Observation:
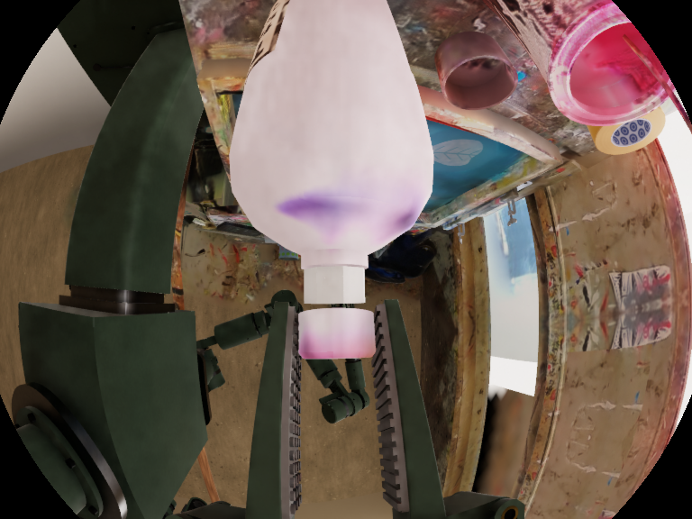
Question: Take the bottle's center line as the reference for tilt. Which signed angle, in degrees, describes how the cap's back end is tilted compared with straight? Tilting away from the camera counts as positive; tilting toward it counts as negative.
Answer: -14°
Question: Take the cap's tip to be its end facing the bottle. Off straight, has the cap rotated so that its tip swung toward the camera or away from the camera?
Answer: Away from the camera
